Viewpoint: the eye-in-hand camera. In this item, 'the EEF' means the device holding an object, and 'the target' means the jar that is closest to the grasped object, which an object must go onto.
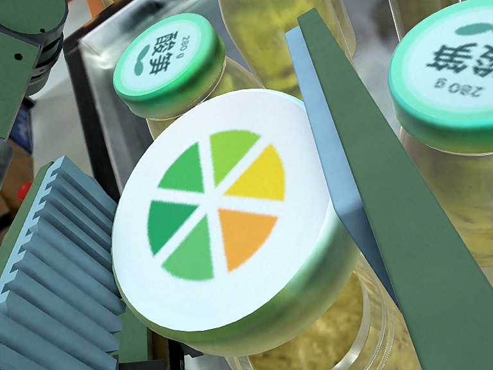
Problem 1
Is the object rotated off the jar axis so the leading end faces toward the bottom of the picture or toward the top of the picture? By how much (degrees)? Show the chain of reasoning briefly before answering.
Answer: Leading end at (244, 224)
10 mm back along its center line: (218, 205)
If it were straight, that would be at (221, 200)
The difference has a component of 3.6 px toward the bottom of the picture
At about 4.39 px/mm, that's 3.6 / 4.39 = 0.8 mm
Its rear end leans asin(0.8 / 10) = 5° that way, so its leading end points toward the top of the picture
Answer: 5 degrees up
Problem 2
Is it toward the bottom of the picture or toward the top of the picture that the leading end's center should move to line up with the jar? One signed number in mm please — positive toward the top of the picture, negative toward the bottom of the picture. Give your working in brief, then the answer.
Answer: Leading end at (244, 224), jar at (289, 305)
Gap along the axis ≈ 35.9 mm
Pushed straight on, it lands at (304, 287)
Its miss has a component of 15.5 px toward the top of the picture
Scale that way ≈ 3.65 px/mm
Offset = 15.5 / 3.65 = 4.2 mm
Answer: -4.2
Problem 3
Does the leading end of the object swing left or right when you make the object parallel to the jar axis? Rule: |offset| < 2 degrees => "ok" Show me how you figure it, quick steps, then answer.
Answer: Leading end at (244, 224)
10 mm back along its center line: (218, 205)
If it were straight, that would be at (221, 200)
The difference has a component of 3.6 px left
At about 4.76 px/mm, that's 3.6 / 4.76 = 0.8 mm
Its rear end leans asin(0.8 / 10) = 5° that way, so its leading end points right
Answer: Left
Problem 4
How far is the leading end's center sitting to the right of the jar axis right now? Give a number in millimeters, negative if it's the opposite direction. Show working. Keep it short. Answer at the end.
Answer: Leading end at (244, 224), jar at (289, 305)
Gap along the axis ≈ 35.9 mm
Pushed straight on, it lands at (304, 287)
Its miss has a component of 15.7 px right
Scale that way ≈ 3.64 px/mm
Offset = 15.7 / 3.64 = 4.3 mm
Answer: 4.3
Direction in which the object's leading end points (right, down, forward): [0.50, 0.43, 0.75]
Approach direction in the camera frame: [0.43, 0.52, 0.74]
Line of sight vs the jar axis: 29 degrees
